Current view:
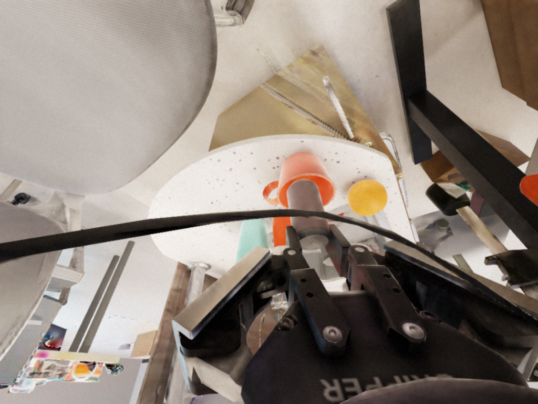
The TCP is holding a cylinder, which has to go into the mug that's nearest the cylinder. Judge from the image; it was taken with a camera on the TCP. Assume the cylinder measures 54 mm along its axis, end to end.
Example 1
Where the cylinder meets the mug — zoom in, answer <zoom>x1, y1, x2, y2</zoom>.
<zoom>210, 70, 400, 260</zoom>
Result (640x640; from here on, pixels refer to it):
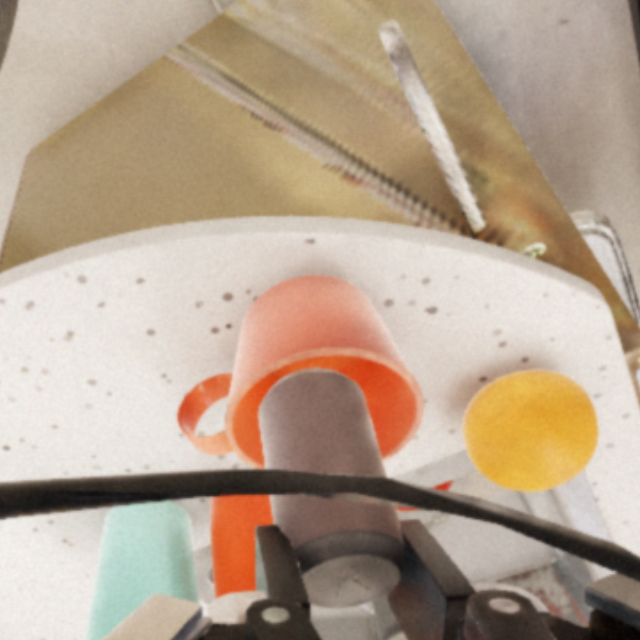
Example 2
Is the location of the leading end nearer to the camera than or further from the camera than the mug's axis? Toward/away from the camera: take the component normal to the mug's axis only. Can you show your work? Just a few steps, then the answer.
Leading end at (309,399), mug at (323,422)
Gap along the axis ≈ 12.8 mm
Pushed straight in, it lands at (304,365)
Its miss has a component of 58.9 px nearer to the camera
Scale that way ≈ 2.43 px/mm
Offset = 58.9 / 2.43 = 24.2 mm
Final answer: nearer
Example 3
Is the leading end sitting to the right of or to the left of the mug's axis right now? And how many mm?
2.8 mm left
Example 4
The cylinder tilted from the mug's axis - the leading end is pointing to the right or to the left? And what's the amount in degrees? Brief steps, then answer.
Leading end at (309,399)
50 mm back along its center line: (344,566)
If it were straight, that would be at (335,566)
The difference has a component of 8.5 px to the right
At about 4.68 px/mm, that's 8.5 / 4.68 = 1.8 mm
Its tail end leans asin(1.8 / 50) = 2° that way, so its leading end points to the left
Final answer: 2° left
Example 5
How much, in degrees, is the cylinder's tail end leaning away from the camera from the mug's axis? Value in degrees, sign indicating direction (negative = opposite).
1
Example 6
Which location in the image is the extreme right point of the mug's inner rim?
(416,406)
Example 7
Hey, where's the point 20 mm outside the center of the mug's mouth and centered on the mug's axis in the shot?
(332,475)
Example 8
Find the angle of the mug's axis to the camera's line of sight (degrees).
49
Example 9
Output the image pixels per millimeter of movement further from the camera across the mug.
2.2
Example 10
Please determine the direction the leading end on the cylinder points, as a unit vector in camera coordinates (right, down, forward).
[-0.05, -0.76, 0.65]
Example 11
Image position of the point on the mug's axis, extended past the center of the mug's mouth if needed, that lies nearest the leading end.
(329,455)
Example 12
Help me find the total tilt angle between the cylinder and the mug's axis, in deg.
2
